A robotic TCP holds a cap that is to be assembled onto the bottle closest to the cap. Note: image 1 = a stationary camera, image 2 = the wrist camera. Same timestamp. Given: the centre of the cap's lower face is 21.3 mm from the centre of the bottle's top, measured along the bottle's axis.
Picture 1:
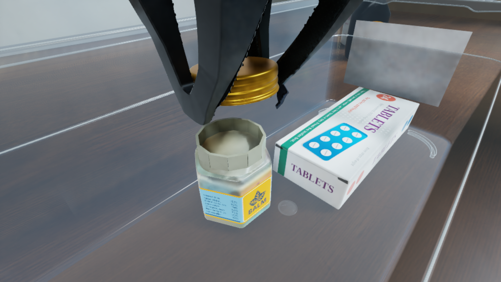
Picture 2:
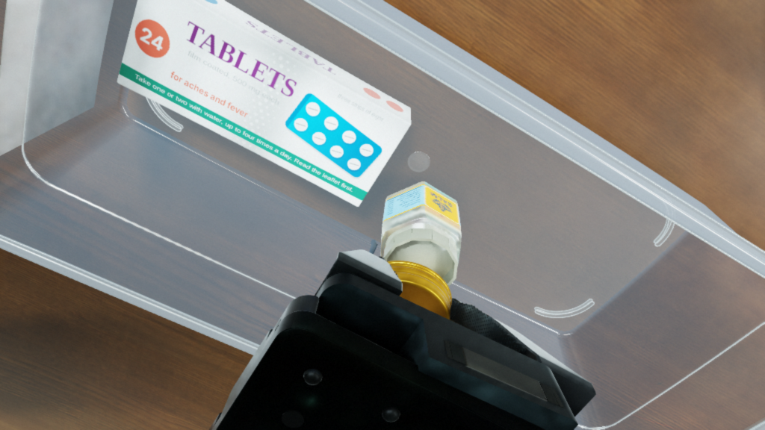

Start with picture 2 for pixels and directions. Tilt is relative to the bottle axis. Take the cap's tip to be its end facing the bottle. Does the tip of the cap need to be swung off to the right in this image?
No.
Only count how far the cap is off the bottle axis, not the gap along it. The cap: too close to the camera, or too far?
Too close
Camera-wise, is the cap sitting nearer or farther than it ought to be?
nearer
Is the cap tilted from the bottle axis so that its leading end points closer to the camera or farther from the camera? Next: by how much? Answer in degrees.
4° closer
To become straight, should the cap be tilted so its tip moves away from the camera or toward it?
It should be tilted so its tip moves away from the camera.
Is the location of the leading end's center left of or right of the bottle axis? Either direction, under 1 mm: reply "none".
Left
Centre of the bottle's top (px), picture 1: (230, 135)
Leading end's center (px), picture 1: (235, 90)
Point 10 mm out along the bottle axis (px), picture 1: (229, 117)
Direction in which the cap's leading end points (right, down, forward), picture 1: [0.06, 0.87, 0.50]
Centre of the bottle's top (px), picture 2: (419, 268)
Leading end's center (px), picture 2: (403, 296)
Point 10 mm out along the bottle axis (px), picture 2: (419, 282)
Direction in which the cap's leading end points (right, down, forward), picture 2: [0.15, -0.58, 0.80]
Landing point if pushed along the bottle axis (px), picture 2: (405, 265)
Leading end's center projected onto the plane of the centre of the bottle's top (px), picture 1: (237, 128)
